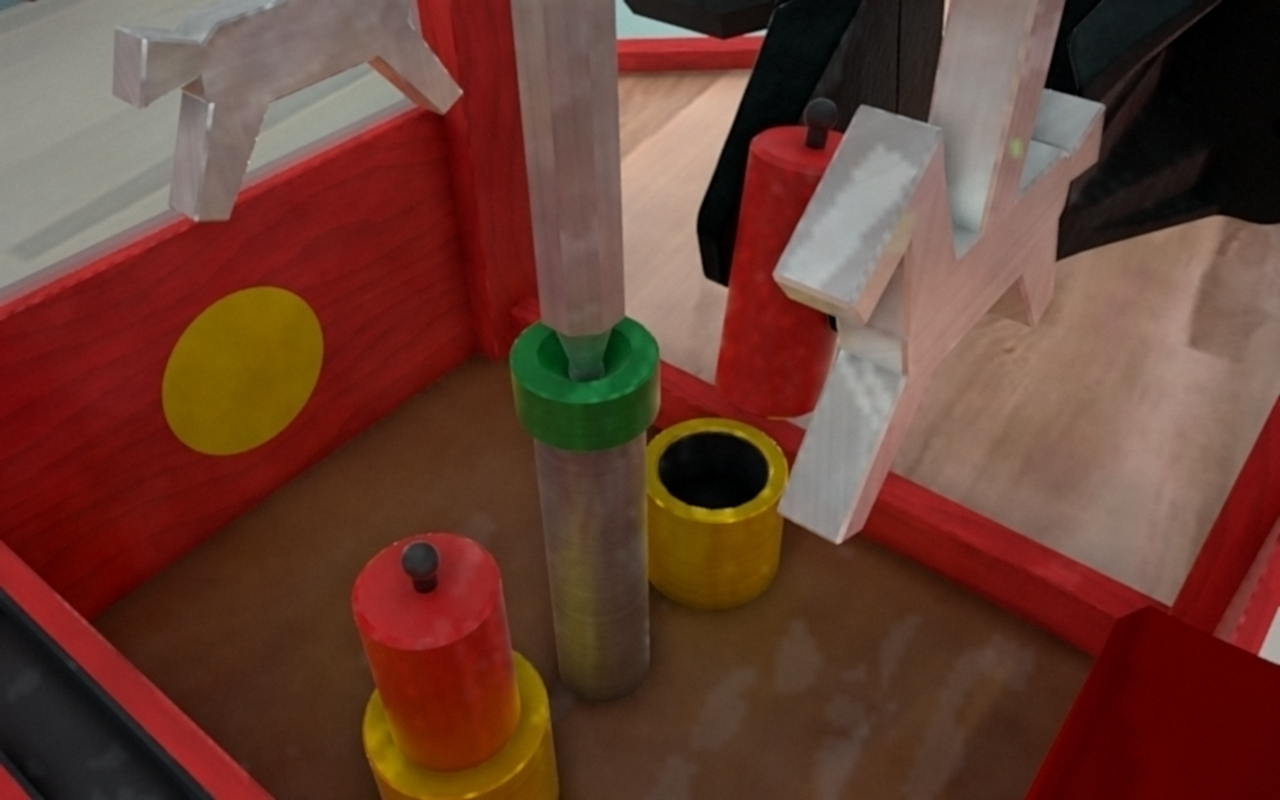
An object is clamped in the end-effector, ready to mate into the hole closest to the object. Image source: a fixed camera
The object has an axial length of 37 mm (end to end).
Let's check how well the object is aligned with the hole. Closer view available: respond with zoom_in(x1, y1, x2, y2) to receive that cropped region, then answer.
zoom_in(500, 0, 1230, 730)
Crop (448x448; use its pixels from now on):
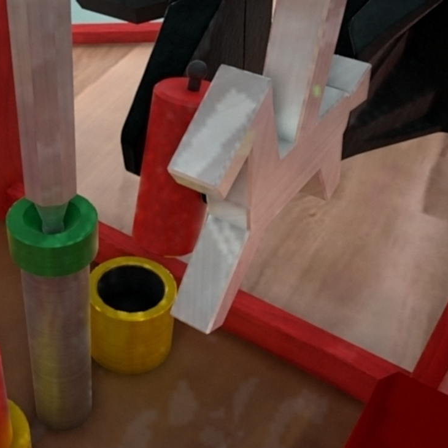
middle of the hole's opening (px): [131, 286]
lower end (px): [164, 239]
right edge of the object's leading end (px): [198, 244]
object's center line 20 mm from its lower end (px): [181, 151]
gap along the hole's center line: 13.8 mm
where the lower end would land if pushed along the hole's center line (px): [160, 287]
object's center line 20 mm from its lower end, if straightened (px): [171, 158]
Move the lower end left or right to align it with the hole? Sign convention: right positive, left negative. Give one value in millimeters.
-6.5
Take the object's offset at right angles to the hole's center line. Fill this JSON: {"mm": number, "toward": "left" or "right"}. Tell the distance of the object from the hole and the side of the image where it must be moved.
{"mm": 6.5, "toward": "left"}
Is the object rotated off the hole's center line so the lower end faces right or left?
left
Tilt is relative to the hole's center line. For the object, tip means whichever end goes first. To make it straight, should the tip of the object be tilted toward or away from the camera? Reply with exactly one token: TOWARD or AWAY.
AWAY
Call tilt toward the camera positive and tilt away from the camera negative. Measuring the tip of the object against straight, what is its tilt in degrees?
+9°
